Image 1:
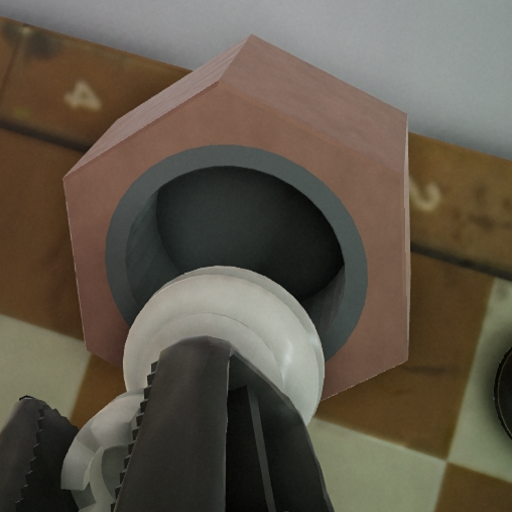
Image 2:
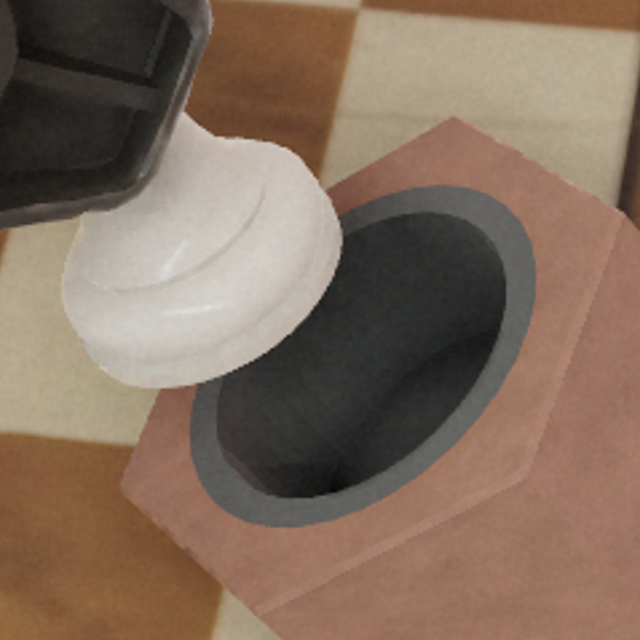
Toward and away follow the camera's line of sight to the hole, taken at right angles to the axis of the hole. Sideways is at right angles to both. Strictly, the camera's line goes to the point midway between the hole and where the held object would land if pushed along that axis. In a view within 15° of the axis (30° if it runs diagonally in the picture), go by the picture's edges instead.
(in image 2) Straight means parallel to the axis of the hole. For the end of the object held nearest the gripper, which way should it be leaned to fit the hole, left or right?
left
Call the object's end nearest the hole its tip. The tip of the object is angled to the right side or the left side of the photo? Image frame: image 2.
It is angled to the left side.
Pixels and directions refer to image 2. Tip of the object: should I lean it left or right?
Right.
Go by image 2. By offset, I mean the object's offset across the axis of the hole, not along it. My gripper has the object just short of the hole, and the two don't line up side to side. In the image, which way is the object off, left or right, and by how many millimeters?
Left, 3.7 mm
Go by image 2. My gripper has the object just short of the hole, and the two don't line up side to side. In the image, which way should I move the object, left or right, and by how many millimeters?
Right, 3.7 mm
